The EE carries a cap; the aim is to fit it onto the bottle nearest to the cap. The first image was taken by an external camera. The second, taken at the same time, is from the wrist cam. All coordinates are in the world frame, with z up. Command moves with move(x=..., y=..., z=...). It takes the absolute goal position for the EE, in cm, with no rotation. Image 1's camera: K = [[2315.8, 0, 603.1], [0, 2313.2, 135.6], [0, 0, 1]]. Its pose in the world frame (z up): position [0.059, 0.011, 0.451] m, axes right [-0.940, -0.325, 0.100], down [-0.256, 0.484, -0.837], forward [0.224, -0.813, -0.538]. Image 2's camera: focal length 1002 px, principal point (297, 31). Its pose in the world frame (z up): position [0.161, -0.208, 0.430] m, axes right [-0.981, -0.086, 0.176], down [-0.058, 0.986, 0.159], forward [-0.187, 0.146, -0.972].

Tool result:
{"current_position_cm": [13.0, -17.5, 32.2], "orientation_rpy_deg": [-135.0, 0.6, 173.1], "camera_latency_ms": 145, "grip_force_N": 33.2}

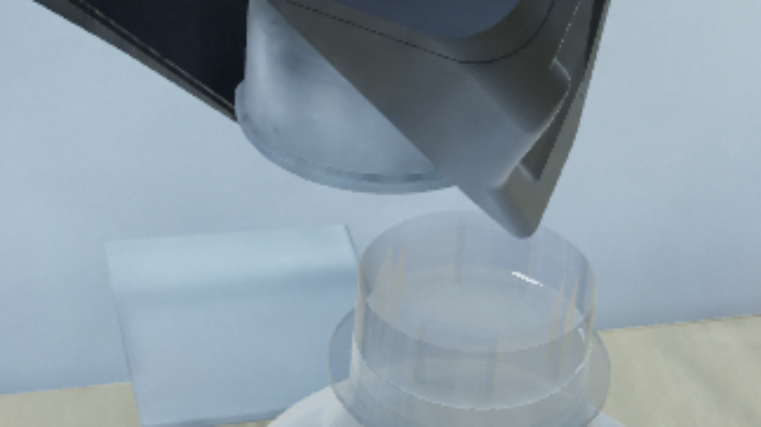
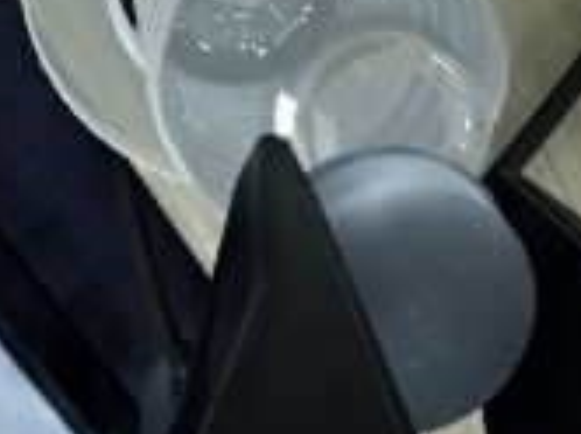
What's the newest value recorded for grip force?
33.2 N
